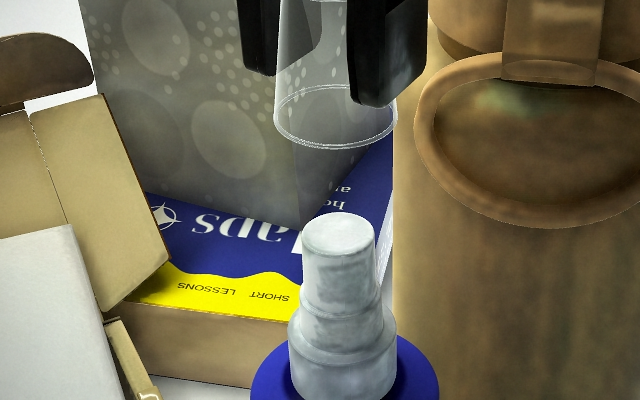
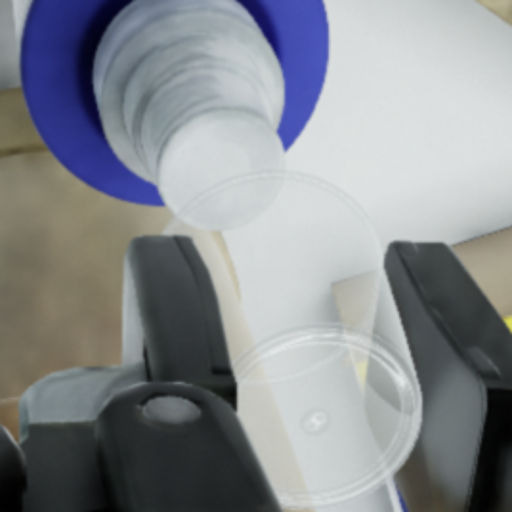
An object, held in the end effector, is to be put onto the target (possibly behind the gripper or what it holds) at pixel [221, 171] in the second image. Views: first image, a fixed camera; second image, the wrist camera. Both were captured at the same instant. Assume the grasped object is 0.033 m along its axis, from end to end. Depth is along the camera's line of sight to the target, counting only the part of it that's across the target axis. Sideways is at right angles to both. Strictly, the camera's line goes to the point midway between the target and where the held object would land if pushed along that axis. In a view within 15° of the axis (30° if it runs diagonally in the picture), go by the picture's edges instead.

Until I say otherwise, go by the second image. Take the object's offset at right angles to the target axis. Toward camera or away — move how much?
2.5 mm toward the camera.

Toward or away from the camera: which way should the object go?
Toward the camera
